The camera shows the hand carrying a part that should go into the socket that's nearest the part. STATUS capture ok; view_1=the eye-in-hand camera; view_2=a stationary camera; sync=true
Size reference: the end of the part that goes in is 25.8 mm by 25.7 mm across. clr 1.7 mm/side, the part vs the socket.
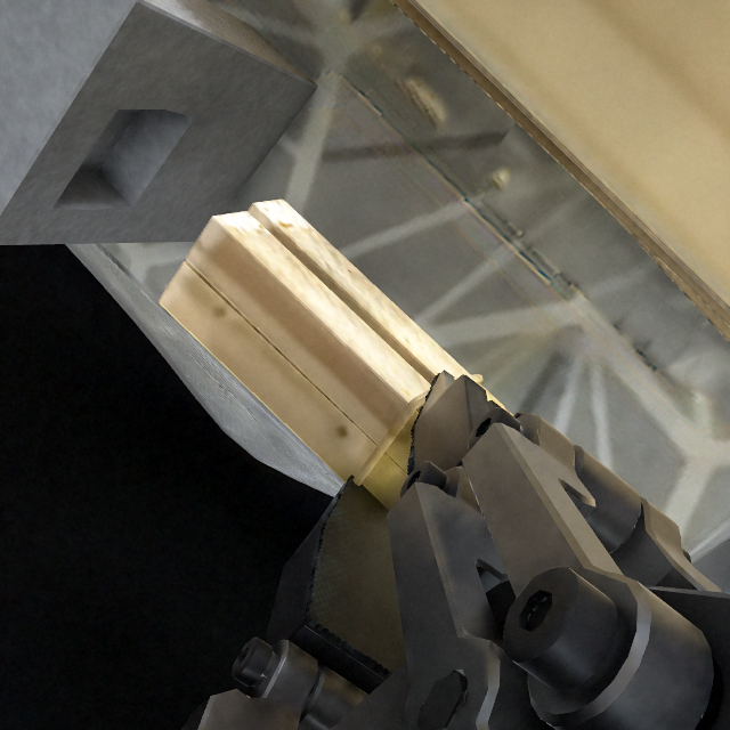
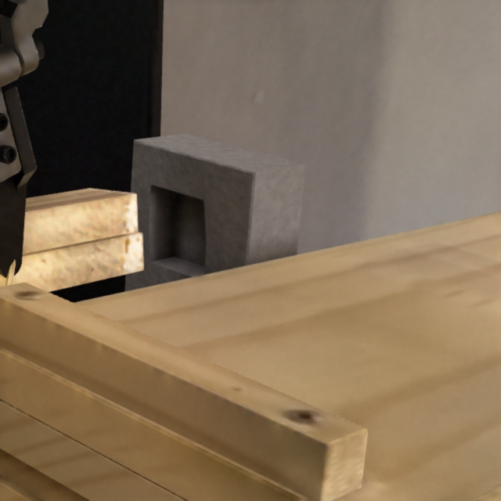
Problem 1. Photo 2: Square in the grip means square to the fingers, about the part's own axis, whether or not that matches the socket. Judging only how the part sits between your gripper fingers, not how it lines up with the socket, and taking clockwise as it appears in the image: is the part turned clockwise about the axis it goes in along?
No
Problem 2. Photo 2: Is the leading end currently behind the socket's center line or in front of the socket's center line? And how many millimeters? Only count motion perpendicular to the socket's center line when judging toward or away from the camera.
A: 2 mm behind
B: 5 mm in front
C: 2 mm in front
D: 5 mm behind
B
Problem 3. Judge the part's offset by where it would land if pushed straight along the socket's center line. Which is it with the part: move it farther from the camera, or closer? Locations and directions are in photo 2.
Move it farther from the camera, 5 mm.
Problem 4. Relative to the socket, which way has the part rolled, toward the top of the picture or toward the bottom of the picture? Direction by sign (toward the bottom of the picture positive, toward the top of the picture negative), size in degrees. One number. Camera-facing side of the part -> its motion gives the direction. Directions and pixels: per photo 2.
-8
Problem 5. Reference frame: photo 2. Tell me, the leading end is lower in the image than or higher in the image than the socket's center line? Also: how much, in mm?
5 mm higher
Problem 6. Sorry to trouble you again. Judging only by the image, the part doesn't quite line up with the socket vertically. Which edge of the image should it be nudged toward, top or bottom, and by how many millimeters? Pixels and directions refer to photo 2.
Bottom, 5 mm
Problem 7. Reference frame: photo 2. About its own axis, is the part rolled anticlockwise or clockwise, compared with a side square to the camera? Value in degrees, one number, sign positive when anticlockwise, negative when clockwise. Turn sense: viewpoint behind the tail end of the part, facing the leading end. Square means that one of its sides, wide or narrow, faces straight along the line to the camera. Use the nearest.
-13
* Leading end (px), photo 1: (220, 247)
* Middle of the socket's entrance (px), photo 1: (127, 160)
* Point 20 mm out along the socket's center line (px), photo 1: (188, 219)
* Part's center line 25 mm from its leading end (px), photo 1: (303, 326)
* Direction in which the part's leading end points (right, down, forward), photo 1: [-0.72, -0.68, 0.12]
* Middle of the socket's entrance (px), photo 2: (176, 232)
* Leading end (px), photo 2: (117, 228)
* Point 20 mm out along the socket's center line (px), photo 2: (137, 240)
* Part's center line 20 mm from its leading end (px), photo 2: (73, 236)
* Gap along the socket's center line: 32 mm
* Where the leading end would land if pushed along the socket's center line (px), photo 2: (183, 215)
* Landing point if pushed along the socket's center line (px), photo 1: (116, 147)
